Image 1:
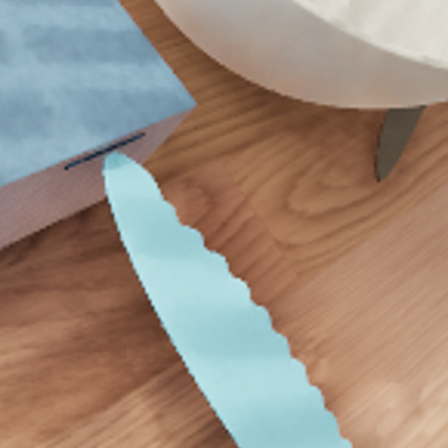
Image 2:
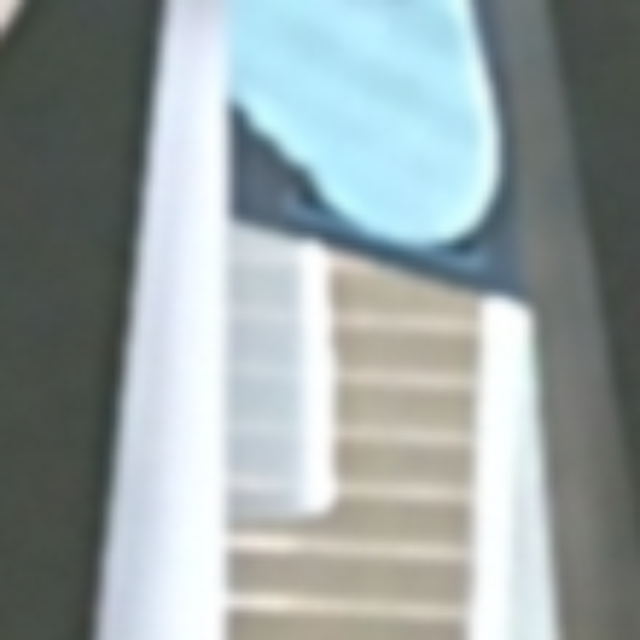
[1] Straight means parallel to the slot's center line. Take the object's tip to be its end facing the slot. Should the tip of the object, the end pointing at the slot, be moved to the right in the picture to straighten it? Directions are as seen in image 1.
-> No

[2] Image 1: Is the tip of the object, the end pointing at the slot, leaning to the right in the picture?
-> Yes

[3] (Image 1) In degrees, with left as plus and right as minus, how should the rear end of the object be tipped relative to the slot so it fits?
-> -5°

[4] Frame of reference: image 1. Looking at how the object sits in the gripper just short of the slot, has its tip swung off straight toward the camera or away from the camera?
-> Its tip has swung 14° toward the camera.
